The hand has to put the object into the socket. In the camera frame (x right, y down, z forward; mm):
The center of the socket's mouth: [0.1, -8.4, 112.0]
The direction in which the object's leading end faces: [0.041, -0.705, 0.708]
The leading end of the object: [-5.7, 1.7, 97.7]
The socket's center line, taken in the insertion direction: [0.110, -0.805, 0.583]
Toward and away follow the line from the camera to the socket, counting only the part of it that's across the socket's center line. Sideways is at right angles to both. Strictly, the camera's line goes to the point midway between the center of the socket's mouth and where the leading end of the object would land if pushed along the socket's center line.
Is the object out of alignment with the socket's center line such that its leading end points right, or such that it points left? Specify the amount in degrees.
2.8 degrees left
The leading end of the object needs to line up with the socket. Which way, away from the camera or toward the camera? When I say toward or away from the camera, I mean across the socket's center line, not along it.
away
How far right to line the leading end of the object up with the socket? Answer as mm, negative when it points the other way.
+4.6
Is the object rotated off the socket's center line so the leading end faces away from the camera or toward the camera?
away
